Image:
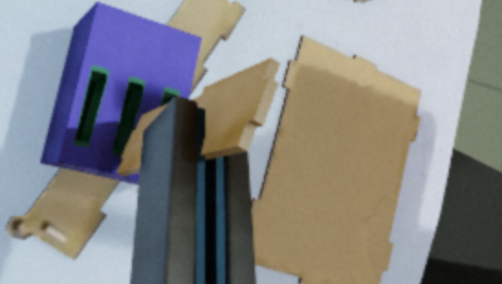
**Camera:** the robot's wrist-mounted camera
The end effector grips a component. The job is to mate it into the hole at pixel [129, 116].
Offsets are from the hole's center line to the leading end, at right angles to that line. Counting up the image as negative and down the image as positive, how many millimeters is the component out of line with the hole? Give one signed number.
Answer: +9.6 mm

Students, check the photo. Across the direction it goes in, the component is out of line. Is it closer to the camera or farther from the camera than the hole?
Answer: Closer

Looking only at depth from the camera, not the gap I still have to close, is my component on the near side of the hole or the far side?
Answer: It's on the near side.

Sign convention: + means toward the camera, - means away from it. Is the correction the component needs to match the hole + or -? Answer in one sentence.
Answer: The correction is -.

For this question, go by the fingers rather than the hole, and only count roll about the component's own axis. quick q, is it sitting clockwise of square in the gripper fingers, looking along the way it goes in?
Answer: yes

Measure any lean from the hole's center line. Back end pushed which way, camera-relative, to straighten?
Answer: Toward the camera.

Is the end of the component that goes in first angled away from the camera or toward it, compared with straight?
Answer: toward

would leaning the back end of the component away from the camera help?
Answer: no

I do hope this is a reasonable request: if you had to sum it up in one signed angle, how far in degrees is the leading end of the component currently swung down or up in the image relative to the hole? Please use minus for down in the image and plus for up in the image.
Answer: -3°
